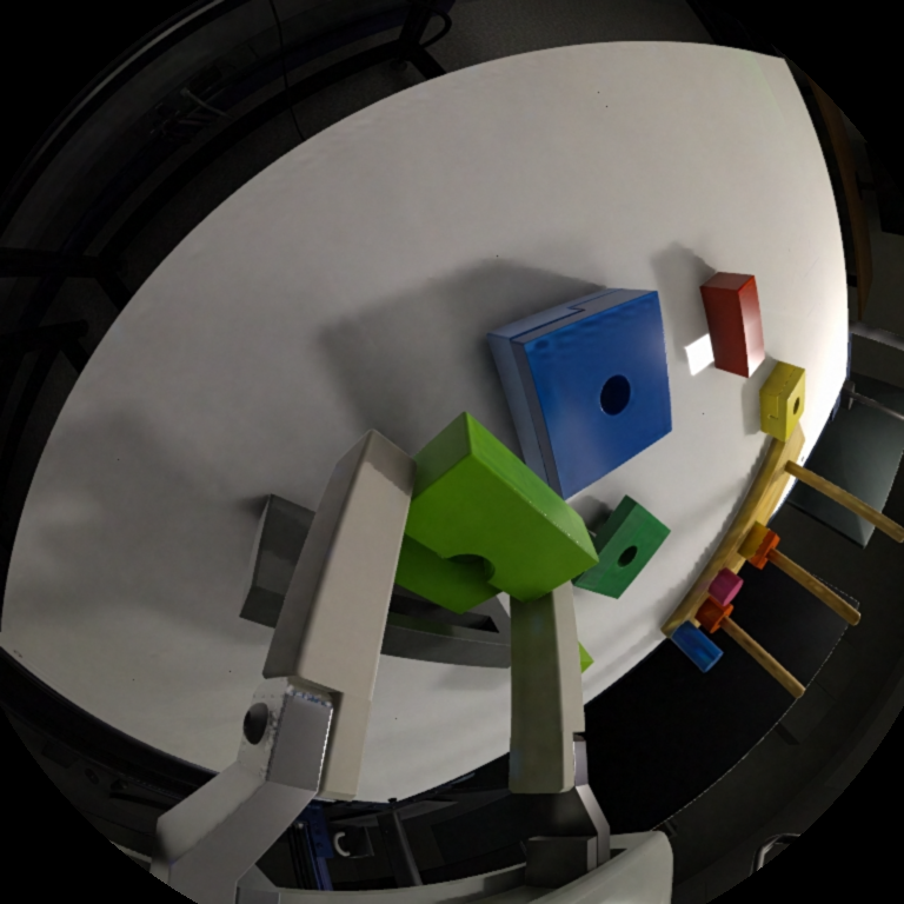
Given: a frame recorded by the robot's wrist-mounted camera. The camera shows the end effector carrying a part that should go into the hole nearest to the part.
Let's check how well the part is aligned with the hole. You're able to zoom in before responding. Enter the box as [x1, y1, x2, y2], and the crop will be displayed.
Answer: [150, 260, 580, 690]
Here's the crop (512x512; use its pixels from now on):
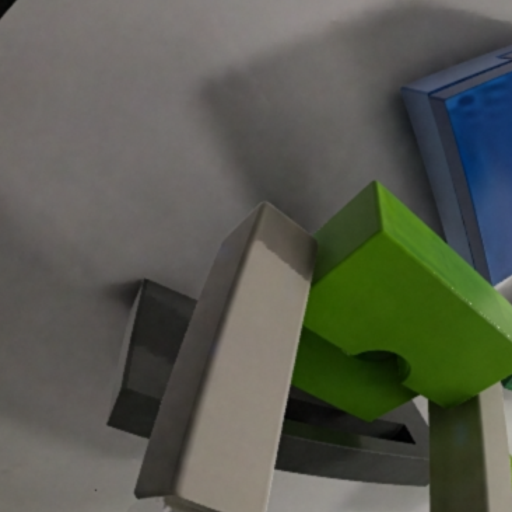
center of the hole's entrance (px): (345, 421)
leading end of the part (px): (300, 376)
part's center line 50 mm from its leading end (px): (428, 287)
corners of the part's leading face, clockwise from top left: (222, 316), (368, 399), (369, 423), (215, 342)
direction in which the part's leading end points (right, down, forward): [-0.70, 0.60, 0.38]
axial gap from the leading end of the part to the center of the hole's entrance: 8 mm
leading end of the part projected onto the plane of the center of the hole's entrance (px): (288, 394)
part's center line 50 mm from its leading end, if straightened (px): (393, 241)
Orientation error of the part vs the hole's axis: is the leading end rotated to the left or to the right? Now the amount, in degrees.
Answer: left, 17°
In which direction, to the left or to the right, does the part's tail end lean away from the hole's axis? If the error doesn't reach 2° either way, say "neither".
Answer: right
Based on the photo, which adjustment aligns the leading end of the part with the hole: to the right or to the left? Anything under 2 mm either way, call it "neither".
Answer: right
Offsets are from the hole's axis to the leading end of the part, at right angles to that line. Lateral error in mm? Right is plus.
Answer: -20 mm
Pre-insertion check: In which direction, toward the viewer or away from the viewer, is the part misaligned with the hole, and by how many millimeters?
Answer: Toward the viewer, 7 mm
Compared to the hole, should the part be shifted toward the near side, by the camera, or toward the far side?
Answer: Toward the far side, 7 mm.
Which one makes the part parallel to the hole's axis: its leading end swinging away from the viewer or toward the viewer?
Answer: toward
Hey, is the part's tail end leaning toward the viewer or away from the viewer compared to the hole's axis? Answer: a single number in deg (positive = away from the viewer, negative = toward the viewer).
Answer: -11
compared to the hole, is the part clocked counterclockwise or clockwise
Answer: clockwise
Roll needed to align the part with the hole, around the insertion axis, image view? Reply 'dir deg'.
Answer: ccw 6
